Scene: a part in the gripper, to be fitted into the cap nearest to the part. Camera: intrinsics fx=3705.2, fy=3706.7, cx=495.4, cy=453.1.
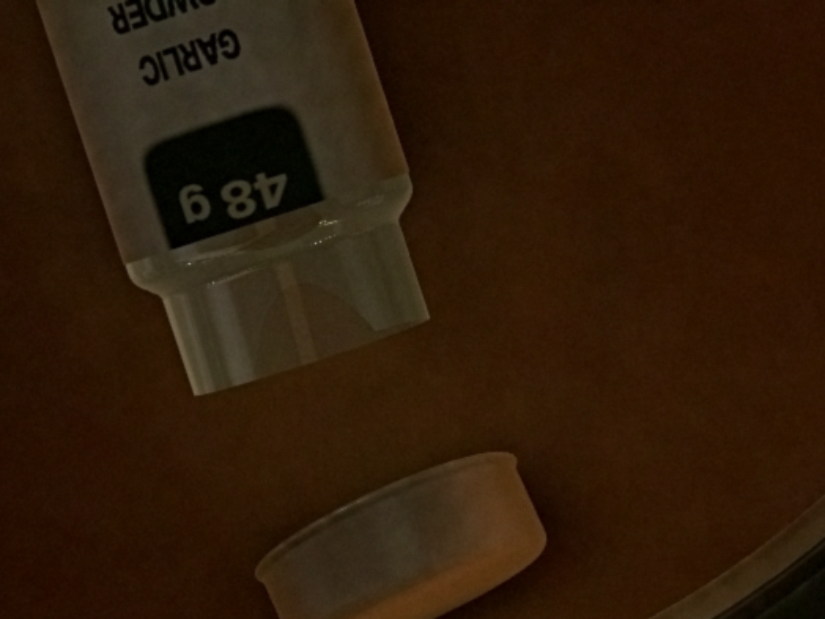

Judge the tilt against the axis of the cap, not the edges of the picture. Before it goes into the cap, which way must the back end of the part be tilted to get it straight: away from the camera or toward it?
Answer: The back end must be tilted 15.3° away from the camera.

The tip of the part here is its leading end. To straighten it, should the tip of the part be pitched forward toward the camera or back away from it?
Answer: The tip should be pitched forward toward the camera.

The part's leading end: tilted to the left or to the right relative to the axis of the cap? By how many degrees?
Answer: left, 6.2°

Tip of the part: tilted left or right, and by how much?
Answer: Left by 6.2°

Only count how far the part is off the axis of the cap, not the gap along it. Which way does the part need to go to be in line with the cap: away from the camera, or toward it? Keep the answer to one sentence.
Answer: It needs to go toward the camera.

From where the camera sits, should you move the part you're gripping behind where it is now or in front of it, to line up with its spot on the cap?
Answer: In front

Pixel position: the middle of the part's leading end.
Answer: (312, 356)

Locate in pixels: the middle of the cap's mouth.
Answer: (385, 515)

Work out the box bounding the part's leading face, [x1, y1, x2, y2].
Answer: [194, 318, 429, 395]

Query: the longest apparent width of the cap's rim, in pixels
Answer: 275 px

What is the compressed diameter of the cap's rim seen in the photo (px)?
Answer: 48 px

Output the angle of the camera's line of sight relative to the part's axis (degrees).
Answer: 87.5°

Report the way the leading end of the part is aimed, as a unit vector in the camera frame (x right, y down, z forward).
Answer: [0.31, 0.95, 0.08]

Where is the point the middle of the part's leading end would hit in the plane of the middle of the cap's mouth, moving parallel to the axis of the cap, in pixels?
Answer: (387, 522)

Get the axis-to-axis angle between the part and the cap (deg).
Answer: 16.5°
